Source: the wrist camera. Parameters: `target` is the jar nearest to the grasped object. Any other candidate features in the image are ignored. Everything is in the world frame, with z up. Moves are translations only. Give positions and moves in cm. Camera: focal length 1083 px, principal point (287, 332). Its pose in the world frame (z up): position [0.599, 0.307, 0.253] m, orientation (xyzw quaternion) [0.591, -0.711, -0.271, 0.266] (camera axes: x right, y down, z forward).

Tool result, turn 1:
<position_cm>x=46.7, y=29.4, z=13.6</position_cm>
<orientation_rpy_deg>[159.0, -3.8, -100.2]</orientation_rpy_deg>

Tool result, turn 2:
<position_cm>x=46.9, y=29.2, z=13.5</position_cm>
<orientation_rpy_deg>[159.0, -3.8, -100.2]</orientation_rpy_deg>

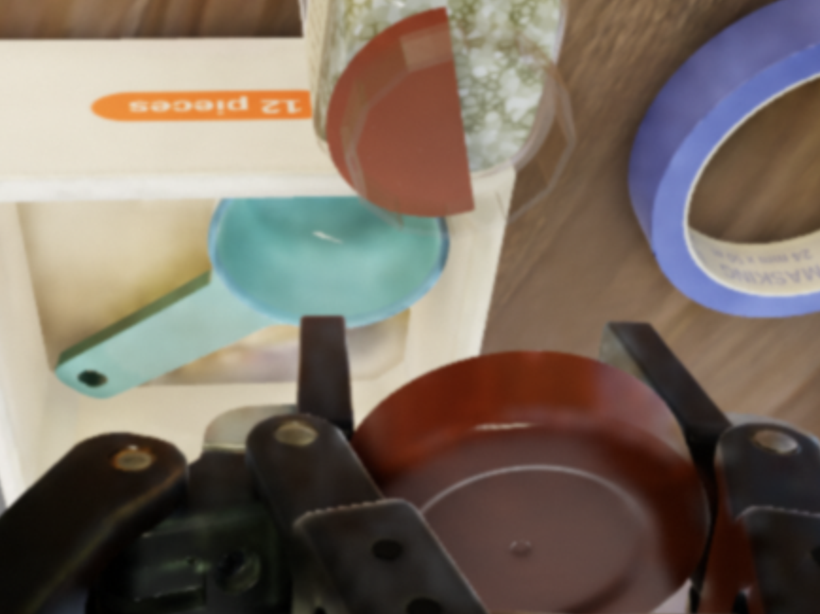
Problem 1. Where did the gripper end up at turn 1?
x=46.7, y=29.4, z=13.6

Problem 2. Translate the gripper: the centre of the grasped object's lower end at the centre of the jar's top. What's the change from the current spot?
x=0.5, y=-0.5, z=-6.5
